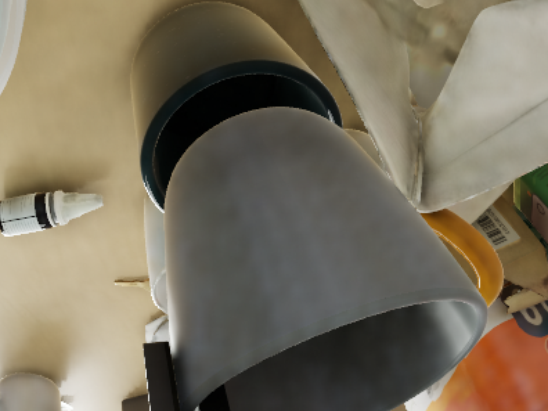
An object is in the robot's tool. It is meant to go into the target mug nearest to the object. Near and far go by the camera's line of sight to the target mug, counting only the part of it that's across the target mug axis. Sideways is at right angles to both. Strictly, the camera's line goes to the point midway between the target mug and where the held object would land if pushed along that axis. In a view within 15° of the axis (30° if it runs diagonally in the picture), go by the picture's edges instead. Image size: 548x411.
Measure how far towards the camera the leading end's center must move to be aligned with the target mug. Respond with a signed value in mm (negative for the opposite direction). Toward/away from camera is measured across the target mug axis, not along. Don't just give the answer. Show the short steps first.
Leading end at (263, 191), target mug at (247, 161)
Gap along the axis ≈ 29.5 mm
Pushed straight in, it lands at (244, 147)
Its miss has a component of 13.7 px towards the camera
Scale that way ≈ 1.76 px/mm
Offset = 13.7 / 1.76 = 7.8 mm
=> -7.8

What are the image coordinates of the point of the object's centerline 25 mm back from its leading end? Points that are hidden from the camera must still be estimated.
(283, 237)

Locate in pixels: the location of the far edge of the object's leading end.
(287, 246)

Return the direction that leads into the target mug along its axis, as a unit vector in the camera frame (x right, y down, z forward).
[-0.19, -0.65, 0.74]

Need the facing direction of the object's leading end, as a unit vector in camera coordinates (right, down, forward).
[-0.18, -0.65, 0.74]

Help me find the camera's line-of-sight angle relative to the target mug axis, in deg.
40

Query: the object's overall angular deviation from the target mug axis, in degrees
1
